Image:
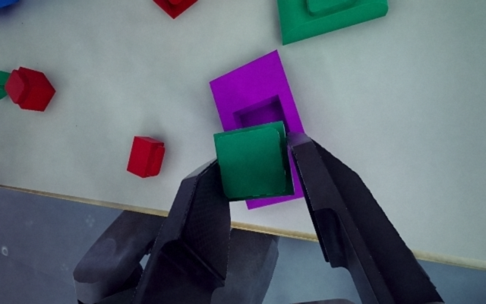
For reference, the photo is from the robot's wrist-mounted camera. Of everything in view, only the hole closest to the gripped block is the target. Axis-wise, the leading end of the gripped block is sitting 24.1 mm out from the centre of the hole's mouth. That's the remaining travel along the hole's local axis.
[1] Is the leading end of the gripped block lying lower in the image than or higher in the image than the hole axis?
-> lower
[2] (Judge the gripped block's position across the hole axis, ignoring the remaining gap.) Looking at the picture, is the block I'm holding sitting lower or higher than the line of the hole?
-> lower
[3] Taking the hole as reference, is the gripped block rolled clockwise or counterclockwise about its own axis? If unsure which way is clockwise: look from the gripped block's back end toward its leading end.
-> clockwise
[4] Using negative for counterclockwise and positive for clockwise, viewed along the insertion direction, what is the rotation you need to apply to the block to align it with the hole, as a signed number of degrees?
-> -8°
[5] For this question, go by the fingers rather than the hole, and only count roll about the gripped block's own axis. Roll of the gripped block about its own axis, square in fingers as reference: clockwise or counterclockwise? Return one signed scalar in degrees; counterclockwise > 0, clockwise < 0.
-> -8
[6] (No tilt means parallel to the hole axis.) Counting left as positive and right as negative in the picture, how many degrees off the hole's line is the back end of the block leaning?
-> -4°
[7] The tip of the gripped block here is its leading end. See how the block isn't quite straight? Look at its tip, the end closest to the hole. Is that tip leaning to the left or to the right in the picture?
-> Left
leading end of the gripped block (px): (258, 160)
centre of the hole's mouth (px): (261, 127)
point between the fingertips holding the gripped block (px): (254, 154)
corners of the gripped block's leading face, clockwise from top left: (226, 136), (284, 125), (294, 186), (235, 193)
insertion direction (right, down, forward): [0.31, -0.04, 0.95]
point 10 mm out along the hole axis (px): (257, 125)
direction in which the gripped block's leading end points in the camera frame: [0.24, -0.01, 0.97]
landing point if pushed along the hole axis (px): (267, 157)
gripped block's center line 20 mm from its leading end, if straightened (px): (247, 164)
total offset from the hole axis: 19.7 mm
